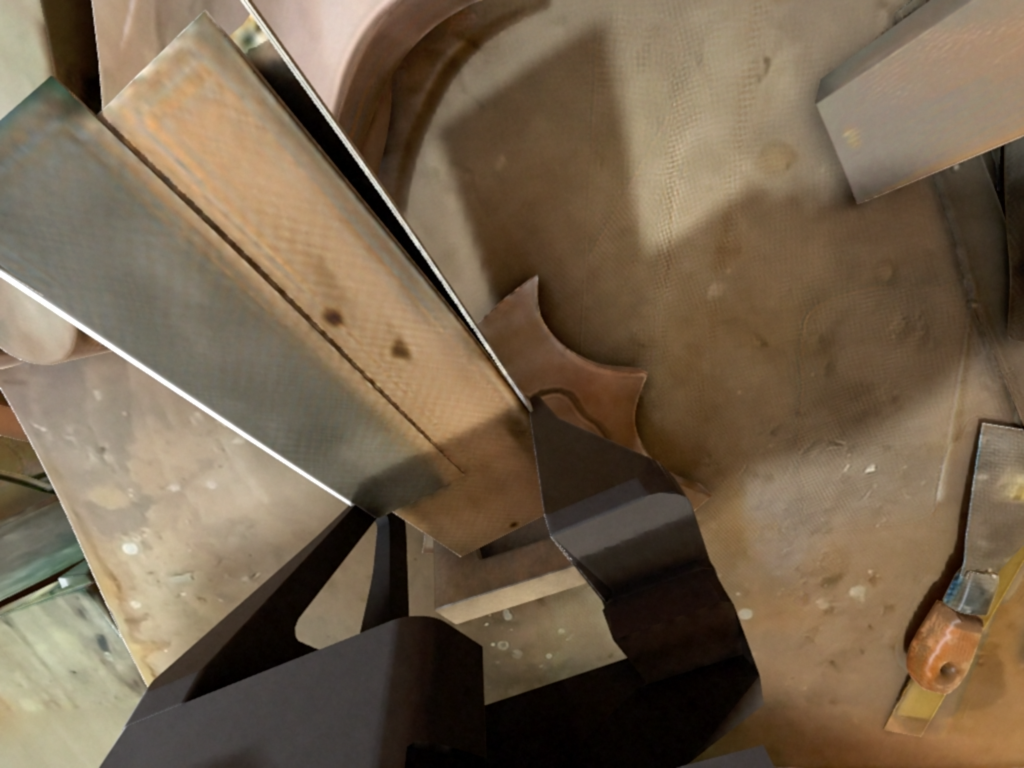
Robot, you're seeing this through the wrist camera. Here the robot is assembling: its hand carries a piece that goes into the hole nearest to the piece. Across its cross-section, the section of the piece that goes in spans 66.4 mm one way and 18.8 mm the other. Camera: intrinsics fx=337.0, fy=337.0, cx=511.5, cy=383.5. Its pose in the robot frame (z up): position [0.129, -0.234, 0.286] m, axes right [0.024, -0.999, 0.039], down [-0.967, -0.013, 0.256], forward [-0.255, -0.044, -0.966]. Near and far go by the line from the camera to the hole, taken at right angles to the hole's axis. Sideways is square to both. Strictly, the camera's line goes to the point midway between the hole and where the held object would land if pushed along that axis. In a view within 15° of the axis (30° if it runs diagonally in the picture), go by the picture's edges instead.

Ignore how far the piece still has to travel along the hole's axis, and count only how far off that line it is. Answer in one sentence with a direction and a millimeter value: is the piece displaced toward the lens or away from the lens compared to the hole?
It is displaced 1.2 mm toward the lens.
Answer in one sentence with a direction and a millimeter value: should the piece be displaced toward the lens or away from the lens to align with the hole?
It should be displaced 1.2 mm away from the lens.
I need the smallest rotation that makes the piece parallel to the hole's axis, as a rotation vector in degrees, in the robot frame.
[8, -4, -13]
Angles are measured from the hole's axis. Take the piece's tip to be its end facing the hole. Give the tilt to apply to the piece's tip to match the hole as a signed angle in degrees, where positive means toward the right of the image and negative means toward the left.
-12°
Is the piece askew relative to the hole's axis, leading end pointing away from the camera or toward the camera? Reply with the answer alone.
Toward
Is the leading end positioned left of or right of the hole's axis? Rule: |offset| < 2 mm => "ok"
Left
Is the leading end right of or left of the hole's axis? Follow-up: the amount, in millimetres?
Left, 5.9 mm
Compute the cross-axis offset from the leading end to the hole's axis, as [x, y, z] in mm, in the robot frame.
[2.9, -4.8, -2.3]
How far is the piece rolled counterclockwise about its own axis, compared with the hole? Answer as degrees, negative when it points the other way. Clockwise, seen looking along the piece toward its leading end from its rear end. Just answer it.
1
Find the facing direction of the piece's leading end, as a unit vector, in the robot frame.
[-0.78, -0.53, -0.34]
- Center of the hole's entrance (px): (535, 520)
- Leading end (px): (516, 510)
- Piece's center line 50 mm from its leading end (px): (448, 445)
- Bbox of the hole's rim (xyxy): [467, 484, 610, 559]
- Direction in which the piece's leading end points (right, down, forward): [0.49, 0.67, 0.55]
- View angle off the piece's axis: 41°
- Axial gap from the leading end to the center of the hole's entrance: 19.4 mm
